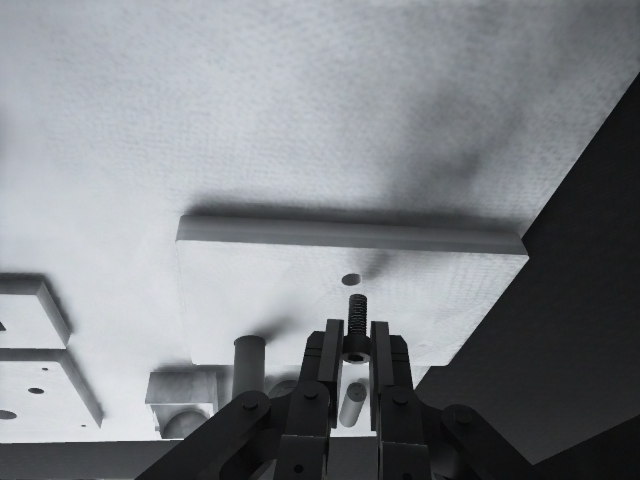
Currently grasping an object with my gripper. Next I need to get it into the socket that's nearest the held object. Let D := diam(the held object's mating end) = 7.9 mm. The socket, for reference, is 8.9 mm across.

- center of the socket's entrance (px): [351, 279]
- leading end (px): [358, 297]
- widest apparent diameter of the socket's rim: 20 px
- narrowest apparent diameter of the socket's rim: 12 px
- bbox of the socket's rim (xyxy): [341, 273, 361, 285]
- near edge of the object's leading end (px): [357, 293]
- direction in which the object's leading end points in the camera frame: [0.08, -0.79, 0.60]
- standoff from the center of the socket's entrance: 8.2 mm
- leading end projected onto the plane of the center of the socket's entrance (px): [355, 282]
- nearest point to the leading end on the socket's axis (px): [353, 295]
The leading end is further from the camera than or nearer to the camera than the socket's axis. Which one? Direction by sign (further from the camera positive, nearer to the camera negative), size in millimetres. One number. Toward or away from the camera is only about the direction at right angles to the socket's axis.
2.5
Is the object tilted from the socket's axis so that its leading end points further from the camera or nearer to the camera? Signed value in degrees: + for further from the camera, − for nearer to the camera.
-3.0
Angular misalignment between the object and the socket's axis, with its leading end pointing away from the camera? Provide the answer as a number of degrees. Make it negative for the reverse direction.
-3.0
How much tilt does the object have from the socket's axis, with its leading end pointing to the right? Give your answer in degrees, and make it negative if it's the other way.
8.6
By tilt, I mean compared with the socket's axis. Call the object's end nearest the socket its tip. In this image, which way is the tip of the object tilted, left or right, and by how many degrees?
Right, 8.6 degrees
